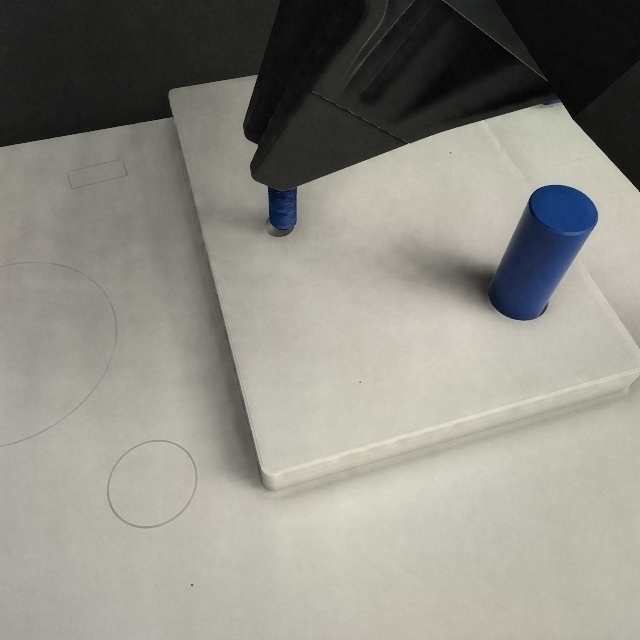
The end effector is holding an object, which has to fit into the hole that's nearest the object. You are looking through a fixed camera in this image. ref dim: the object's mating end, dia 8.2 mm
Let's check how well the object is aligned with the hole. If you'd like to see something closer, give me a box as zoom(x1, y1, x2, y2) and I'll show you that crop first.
zoom(240, 160, 340, 260)
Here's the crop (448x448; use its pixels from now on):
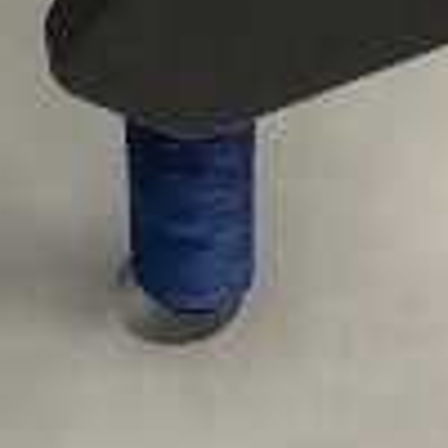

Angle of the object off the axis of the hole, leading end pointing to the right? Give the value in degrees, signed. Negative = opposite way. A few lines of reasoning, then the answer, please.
Leading end at (193, 272)
10 mm back along its center line: (190, 163)
If it were straight, that would be at (187, 165)
The difference has a component of 3.5 px to the right
At about 15.72 px/mm, that's 3.5 / 15.72 = 0.2 mm
Its tail end leans asin(0.2 / 10) = 1° that way, so its leading end points to the left
So: -1

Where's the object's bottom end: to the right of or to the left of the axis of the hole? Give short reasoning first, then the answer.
Leading end at (193, 272), hole at (174, 292)
Gap along the axis ≈ 3.1 mm
Pushed straight in, it lands at (195, 304)
Its miss has a component of 19.4 px to the right
Scale that way ≈ 14.72 px/mm
Offset = 19.4 / 14.72 = 1.3 mm
So: Right

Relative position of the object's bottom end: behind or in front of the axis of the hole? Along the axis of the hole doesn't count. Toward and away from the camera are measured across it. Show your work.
Leading end at (193, 272), hole at (174, 292)
Gap along the axis ≈ 3.1 mm
Pushed straight in, it lands at (195, 304)
Its miss has a component of 12.8 px toward the viewer
Scale that way ≈ 11.09 px/mm
Offset = 12.8 / 11.09 = 1.2 mm
So: In front

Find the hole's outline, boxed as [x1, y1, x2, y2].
[108, 243, 241, 342]

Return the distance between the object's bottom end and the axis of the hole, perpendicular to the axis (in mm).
1.7 mm
